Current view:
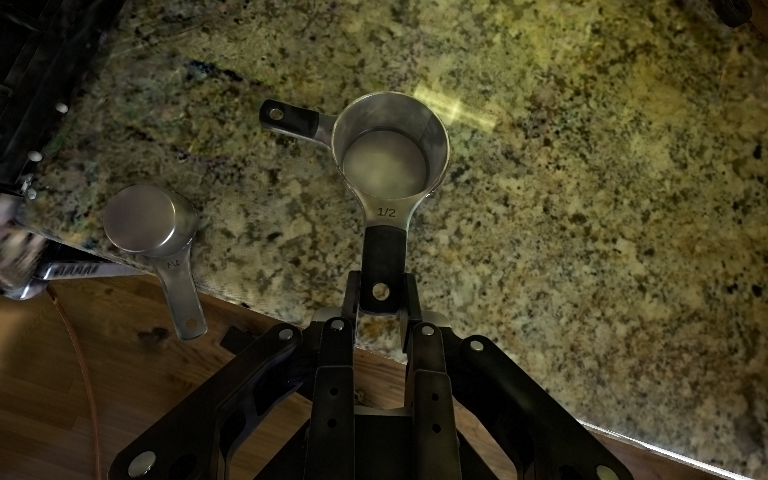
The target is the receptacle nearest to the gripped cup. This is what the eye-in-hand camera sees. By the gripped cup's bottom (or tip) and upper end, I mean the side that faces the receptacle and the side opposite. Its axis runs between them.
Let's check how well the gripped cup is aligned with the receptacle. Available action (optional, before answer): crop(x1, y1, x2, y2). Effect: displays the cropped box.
crop(230, 10, 530, 310)
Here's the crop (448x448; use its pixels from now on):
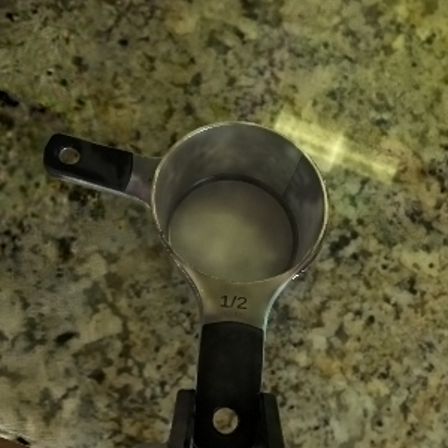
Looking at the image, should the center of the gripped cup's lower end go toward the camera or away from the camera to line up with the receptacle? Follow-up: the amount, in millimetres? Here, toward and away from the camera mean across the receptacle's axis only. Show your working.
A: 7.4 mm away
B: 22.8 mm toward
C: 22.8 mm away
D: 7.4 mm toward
Bottom at [232, 236], receptacle at [249, 206]
Gap along the axis ≈ 13.6 mm
Pushed straight in, it lands at [229, 245]
Its miss has a component of 42.9 px toward the camera
Scale that way ≈ 1.88 px/mm
Offset = 42.9 / 1.88 = 22.8 mm
=> C
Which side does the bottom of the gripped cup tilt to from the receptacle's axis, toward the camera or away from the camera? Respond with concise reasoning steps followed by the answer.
If it were straight, the gripped cup would be seen about 19° from end-on
It's seen about 25° from end-on
Its upper end leans 25 - 19 = 6° away from the camera, so its bottom points toward the camera
=> toward
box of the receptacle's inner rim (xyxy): [167, 129, 328, 286]
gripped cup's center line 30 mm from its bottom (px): [239, 205]
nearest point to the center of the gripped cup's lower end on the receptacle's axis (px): [252, 195]
